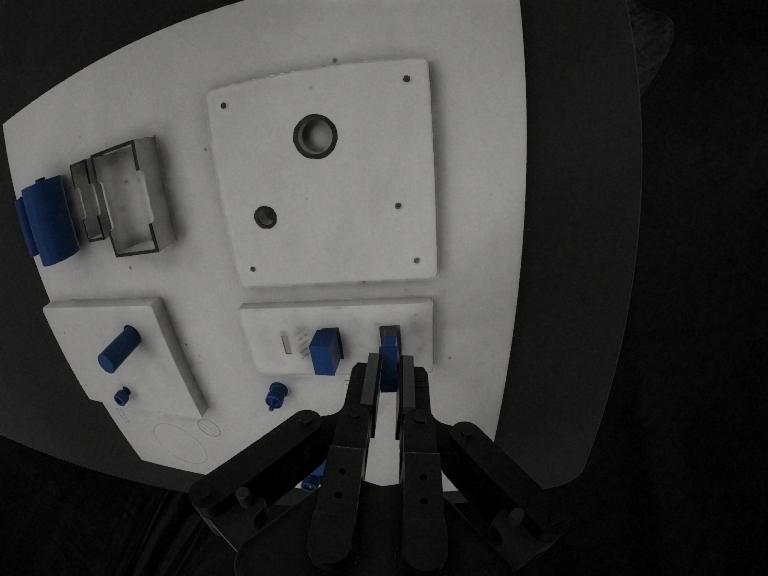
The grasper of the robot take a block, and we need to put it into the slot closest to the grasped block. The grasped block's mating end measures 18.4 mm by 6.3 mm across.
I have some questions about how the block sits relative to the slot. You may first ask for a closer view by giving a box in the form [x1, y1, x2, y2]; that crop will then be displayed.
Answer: [320, 290, 460, 430]
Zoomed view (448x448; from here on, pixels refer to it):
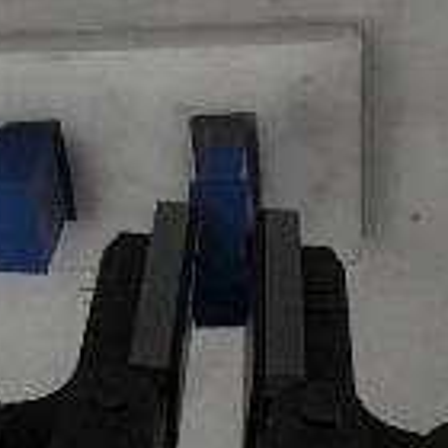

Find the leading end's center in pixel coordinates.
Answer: (229,188)

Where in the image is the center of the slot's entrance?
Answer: (227,168)

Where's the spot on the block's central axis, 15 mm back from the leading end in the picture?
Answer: (224,251)

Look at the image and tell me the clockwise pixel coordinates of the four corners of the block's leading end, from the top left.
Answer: (204,146), (243,145), (252,227), (216,228)

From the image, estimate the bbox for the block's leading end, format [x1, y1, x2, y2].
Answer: [204, 145, 252, 228]

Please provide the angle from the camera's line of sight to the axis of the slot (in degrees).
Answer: 36

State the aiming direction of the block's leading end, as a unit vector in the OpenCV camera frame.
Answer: [0.07, -0.53, 0.84]

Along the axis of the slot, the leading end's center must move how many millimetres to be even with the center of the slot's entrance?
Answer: 17.1 mm

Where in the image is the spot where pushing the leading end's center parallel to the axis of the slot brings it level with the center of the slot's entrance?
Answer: (232,130)

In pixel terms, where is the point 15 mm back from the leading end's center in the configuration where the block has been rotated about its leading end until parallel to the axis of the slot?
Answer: (225,245)

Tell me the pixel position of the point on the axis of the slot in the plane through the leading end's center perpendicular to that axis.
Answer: (223,227)

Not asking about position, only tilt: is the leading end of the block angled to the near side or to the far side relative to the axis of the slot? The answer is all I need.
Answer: Near side

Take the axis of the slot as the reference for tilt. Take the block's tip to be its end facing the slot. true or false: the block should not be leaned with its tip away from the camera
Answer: false

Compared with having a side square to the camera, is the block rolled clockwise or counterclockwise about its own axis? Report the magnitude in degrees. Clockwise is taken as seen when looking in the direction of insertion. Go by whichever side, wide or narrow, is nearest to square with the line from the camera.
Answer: 9° counterclockwise

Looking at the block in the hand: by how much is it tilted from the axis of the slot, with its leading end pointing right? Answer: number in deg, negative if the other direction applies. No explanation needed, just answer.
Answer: 1

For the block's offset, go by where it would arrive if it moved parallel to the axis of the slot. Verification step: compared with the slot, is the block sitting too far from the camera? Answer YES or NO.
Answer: NO

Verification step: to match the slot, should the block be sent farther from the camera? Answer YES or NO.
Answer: YES

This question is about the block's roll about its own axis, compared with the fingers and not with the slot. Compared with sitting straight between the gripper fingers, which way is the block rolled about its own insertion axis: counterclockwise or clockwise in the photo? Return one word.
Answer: counterclockwise

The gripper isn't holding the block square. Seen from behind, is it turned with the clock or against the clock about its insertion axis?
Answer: It's turned against the clock.

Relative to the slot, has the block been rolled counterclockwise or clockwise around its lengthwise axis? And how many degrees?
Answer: 2° counterclockwise
